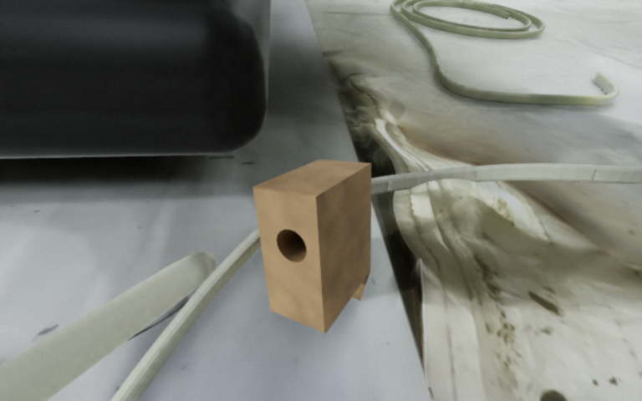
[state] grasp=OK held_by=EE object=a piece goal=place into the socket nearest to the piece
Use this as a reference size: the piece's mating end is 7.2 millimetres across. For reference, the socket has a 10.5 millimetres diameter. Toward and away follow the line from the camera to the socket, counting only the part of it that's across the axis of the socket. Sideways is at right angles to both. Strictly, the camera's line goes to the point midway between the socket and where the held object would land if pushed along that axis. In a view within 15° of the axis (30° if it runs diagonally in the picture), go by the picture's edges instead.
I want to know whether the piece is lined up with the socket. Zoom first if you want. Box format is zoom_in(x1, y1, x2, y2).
zoom_in(60, 81, 380, 401)
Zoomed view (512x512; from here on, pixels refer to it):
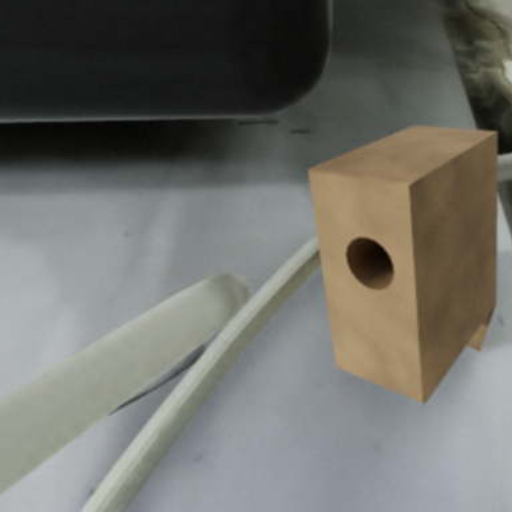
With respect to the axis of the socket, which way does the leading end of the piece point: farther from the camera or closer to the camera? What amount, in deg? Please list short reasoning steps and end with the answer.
If it were straight, the piece would be seen about 60° from end-on
It's seen about 53° from end-on
Its rear end leans 60 - 53 = 7° closer to the camera, so its leading end points farther from the camera
Answer: Farther, 7°
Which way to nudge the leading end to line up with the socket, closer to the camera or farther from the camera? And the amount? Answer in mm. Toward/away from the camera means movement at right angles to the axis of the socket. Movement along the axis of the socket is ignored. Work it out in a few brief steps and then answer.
Leading end at (240, 284), socket at (369, 263)
Gap along the axis ≈ 21.2 mm
Pushed straight in, it lands at (334, 227)
Its miss has a component of 8.7 px farther from the camera
Scale that way ≈ 3.8 px/mm
Offset = 8.7 / 3.8 = 2.3 mm
Answer: Closer, 2.3 mm
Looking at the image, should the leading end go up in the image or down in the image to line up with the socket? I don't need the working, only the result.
Down
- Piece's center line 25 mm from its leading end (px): (56, 407)
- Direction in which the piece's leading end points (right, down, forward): [0.39, -0.31, 0.87]
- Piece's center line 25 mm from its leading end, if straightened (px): (40, 403)
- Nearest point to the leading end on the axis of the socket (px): (281, 331)
